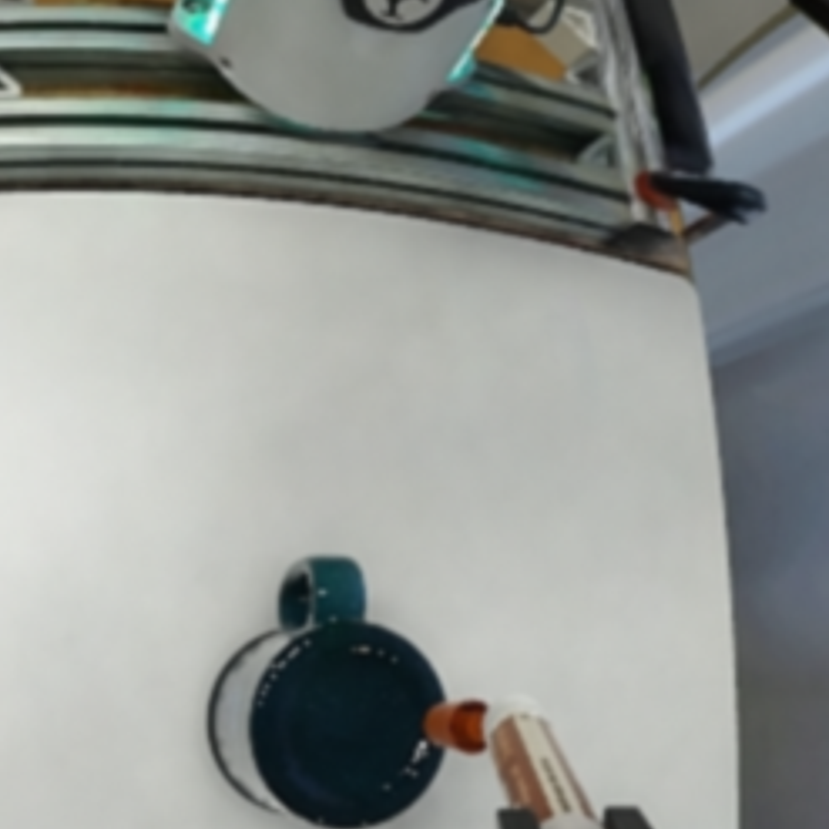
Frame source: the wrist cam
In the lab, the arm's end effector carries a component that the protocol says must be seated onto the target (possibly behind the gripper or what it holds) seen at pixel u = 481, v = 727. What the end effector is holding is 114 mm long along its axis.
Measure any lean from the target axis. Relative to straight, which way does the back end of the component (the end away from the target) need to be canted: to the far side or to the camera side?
Far side
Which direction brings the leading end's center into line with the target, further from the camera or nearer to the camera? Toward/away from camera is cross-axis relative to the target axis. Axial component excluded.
Further
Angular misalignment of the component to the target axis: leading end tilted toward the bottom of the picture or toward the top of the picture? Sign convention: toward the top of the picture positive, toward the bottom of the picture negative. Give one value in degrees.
18
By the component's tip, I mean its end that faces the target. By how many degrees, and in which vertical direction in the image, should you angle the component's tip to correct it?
18° down
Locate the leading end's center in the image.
[514, 724]
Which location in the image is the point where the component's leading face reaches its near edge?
[483, 718]
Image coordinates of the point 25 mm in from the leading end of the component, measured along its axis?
[526, 754]
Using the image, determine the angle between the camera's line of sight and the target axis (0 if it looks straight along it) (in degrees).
28°
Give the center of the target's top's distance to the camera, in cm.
27.9 cm
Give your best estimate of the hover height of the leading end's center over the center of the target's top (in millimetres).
33.9 mm
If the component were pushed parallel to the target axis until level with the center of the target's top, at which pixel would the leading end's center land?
[459, 721]
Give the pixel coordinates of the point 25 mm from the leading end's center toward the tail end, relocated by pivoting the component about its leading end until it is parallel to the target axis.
[563, 727]
